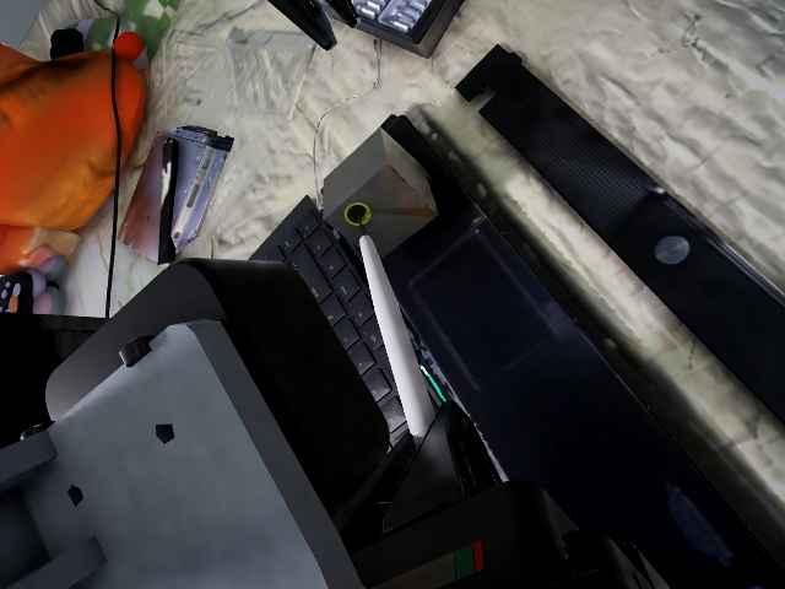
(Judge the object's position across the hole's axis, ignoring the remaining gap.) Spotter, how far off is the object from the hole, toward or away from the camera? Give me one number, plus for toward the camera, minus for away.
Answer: +2 mm

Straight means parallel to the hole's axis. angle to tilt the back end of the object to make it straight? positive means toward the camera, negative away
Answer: +9°

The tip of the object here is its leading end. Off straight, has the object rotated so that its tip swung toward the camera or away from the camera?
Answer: Toward the camera

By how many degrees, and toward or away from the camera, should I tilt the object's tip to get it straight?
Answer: 9 degrees, away from the camera.

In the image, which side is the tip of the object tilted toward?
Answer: Left

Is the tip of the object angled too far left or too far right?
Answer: Too far left
